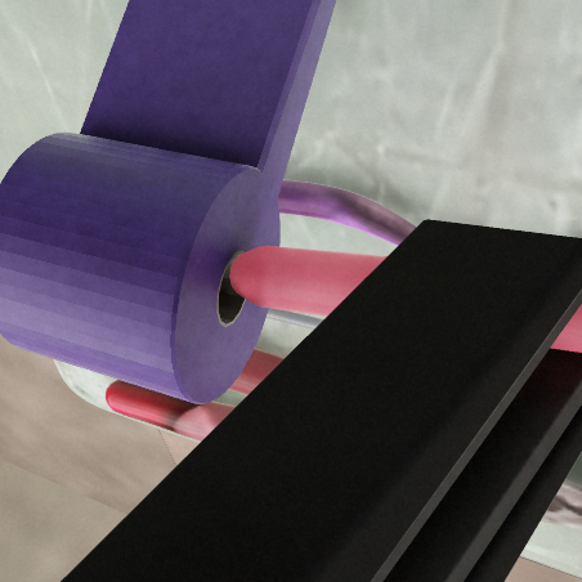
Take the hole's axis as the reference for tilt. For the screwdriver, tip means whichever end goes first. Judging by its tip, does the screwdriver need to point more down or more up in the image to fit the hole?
up

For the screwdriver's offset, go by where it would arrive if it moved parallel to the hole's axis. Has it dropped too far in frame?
No

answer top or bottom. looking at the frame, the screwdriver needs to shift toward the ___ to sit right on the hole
bottom

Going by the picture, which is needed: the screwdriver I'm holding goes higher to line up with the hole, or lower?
lower

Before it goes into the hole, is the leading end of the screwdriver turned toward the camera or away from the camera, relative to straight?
away
